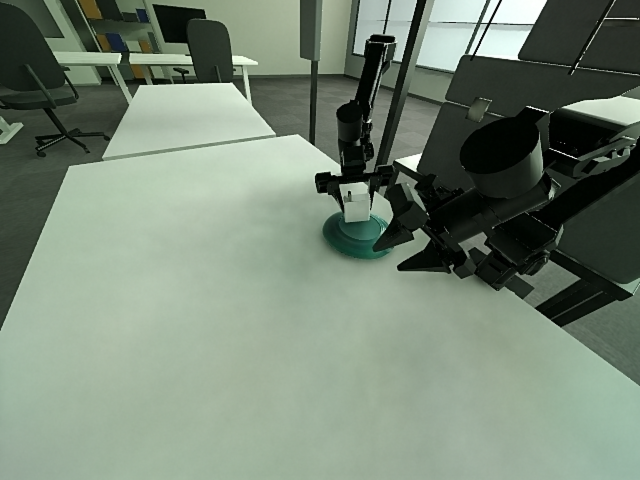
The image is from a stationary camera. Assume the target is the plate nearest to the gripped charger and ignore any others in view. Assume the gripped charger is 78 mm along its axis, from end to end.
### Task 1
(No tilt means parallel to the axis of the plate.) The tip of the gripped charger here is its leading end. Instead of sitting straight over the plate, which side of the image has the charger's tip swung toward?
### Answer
Right

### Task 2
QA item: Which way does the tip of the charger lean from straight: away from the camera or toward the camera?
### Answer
The tip leans 6° away from the camera.

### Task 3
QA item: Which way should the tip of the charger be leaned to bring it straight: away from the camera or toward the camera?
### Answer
The tip should be leaned 6° toward the camera.

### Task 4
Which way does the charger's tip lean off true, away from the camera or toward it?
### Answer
Away

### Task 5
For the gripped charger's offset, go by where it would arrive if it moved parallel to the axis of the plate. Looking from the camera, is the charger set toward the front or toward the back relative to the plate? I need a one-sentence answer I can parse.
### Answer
It is set toward the back.

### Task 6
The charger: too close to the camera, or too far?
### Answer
Too far

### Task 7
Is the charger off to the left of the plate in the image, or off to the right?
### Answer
It's off to the left.

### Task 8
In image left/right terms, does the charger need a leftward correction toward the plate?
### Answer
No

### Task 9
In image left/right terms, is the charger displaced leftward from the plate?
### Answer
Yes
